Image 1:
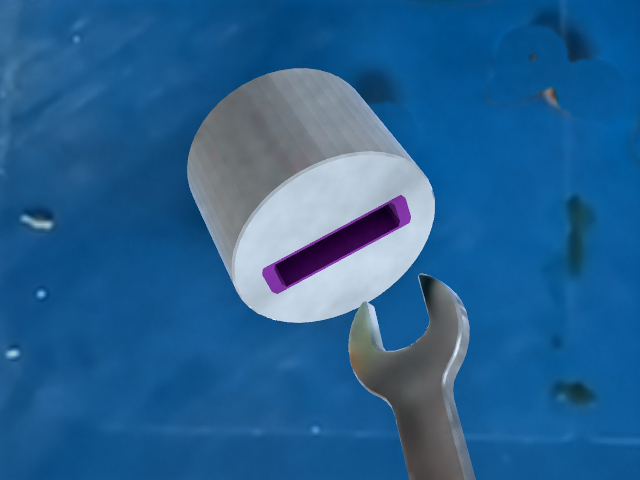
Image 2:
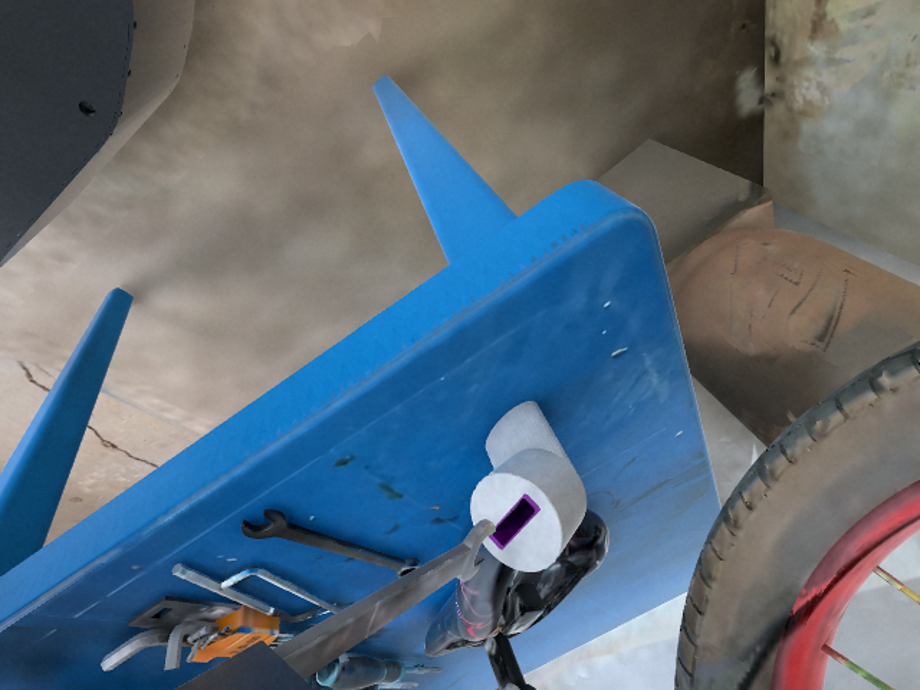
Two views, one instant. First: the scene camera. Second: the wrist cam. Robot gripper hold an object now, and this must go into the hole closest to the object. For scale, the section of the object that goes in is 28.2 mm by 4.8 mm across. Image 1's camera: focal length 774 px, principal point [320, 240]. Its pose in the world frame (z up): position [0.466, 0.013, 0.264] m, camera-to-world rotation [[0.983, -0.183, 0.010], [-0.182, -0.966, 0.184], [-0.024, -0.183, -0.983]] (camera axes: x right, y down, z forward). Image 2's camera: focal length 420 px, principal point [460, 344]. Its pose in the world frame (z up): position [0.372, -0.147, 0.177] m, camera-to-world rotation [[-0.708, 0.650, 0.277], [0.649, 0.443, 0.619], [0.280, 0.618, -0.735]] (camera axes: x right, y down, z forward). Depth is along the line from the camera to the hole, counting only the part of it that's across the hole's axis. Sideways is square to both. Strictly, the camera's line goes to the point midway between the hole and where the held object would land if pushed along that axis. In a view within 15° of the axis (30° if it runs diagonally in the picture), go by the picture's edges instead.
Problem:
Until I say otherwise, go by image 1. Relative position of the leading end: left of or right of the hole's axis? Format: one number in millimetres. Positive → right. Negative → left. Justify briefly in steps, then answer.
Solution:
Leading end at [395, 290], hole at [338, 245]
Gap along the axis ≈ 17.7 mm
Pushed straight in, it lands at [362, 240]
Its miss has a component of 22.9 px right
Scale that way ≈ 4.17 px/mm
Offset = 22.9 / 4.17 = 5.5 mm
Final answer: 5.5

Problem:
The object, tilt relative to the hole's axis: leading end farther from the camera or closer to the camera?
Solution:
Closer

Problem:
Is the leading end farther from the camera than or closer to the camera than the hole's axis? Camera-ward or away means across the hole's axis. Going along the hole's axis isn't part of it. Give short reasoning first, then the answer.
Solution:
Image 1: leading end at [395, 290], hole at [338, 245]
Image 2: leading end at [486, 542], hole at [513, 522]
Let g be the gap along the axis, d the offset away from image 1's camera, and s the offset to the right in image 1
s ≈ 5.5 mm
In image 1 it looks 15.4 mm out along the axis: 0.76 g + 0.65 d - 0.01 s = 15.4
In image 2 it looks -2.6 mm across the axis (right is positive): -0.99 d + 0.12 s = -2.6
Solving: g = 17.5 mm, d = 3.3 mm
Final answer: Farther

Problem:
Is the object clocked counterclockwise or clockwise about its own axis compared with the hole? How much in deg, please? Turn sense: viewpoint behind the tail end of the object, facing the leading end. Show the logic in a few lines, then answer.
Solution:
Across its leading end, its midline runs from [360, 307] to [431, 272]
Matched to the hole, that would run from [354, 300] to [436, 279]
So it's rolled about 21° counterclockwise
Final answer: 21 degrees counterclockwise
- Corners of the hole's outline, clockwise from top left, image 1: [272, 266], [393, 201], [401, 224], [284, 288]
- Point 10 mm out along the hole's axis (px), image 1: [355, 273]
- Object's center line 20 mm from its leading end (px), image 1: [414, 369]
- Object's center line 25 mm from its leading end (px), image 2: [462, 557]
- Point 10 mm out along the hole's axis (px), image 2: [503, 532]
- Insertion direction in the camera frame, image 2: [0.56, -0.14, 0.82]
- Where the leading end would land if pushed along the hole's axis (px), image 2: [503, 525]
